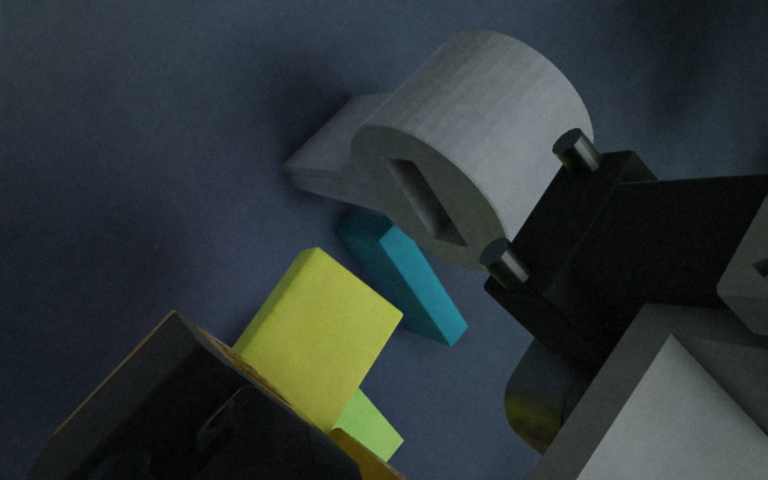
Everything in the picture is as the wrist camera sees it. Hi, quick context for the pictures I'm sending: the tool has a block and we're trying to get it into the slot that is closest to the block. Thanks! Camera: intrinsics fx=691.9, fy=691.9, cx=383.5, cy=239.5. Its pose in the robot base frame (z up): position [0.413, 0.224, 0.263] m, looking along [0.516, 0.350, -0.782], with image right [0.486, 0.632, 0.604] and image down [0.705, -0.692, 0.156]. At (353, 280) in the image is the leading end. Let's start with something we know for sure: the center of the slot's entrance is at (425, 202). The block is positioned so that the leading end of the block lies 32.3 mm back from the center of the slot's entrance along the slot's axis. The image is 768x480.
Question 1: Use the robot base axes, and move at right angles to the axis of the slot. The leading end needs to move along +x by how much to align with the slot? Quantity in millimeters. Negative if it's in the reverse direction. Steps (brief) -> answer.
Move right ≈ 0.2 mm, along [0.83, 0.00, 0.56]
Move farther from the camera ≈ 2.0 mm, along [0.56, 0.00, -0.83]
x: 0.2 × 0.83 + 2.0 × 0.56 = 1.3 mm
Final answer: +1.3
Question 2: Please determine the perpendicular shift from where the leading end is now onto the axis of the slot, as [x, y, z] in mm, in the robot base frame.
[1.3, 0.0, -1.6]
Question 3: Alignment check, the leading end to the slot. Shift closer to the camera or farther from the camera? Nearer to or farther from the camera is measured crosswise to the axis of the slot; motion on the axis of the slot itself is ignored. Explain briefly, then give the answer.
Leading end at (353, 280), slot at (425, 202)
Gap along the axis ≈ 32.3 mm
Pushed straight in, it lands at (426, 199)
Its miss has a component of 3.0 px closer to the camera
Scale that way ≈ 1.49 px/mm
Offset = 3.0 / 1.49 = 2.0 mm
Final answer: farther
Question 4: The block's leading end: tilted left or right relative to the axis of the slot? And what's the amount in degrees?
left, 8 deg
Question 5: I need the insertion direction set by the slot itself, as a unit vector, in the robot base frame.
[0.00, 1.00, 0.00]
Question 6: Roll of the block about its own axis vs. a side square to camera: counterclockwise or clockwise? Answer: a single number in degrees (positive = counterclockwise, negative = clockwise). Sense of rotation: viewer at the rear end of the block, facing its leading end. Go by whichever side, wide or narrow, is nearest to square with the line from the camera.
-16
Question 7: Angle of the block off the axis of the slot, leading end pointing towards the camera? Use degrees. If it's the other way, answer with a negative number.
+1
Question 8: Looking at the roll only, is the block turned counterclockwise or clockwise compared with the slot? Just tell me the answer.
counterclockwise
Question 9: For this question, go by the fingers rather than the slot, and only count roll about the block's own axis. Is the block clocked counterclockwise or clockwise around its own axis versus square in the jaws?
counterclockwise
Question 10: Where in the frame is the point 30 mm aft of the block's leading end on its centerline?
(289, 375)
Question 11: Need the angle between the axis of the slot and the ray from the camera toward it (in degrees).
65 deg
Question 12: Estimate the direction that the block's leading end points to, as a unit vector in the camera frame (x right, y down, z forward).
[0.52, -0.78, 0.34]
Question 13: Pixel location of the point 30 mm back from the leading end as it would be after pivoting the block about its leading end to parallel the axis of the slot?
(276, 365)
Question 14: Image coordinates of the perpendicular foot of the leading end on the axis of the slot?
(352, 282)
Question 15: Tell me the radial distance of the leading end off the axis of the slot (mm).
2.0 mm
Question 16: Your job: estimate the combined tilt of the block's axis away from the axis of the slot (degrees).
8 deg
